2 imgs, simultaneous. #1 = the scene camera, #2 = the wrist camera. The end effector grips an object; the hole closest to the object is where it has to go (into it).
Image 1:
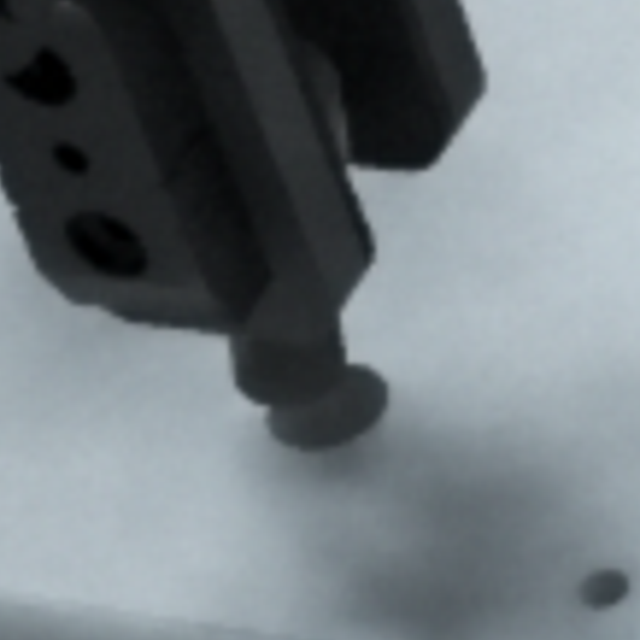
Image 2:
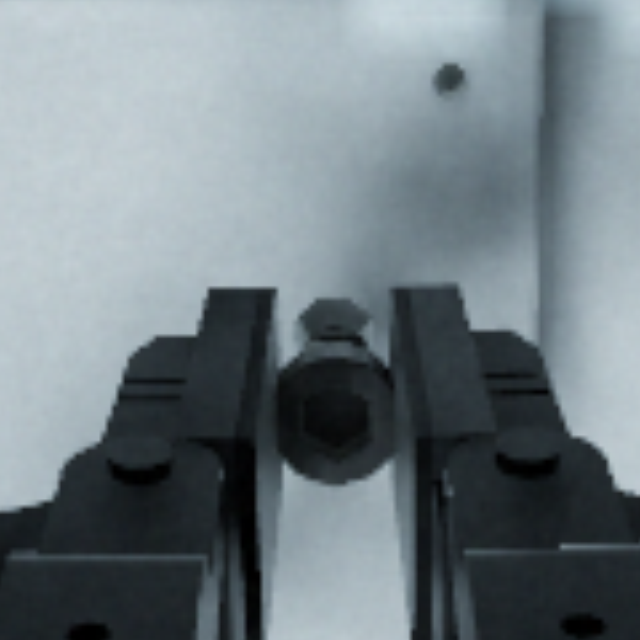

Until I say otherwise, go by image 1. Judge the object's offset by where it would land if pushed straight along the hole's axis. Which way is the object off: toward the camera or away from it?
Away from the camera, 1.1 mm.

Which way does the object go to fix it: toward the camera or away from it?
Toward the camera, 1.1 mm.

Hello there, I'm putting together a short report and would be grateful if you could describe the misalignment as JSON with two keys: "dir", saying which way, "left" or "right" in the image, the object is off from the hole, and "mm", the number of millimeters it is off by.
{"dir": "left", "mm": 1.6}

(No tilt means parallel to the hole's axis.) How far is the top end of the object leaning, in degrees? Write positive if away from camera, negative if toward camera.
-6°

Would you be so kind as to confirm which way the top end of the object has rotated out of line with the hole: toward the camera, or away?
Toward

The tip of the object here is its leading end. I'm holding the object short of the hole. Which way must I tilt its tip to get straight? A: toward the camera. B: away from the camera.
A

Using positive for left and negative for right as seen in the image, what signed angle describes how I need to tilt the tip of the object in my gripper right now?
-7°

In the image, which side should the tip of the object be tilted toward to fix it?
Right

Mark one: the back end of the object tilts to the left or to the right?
right
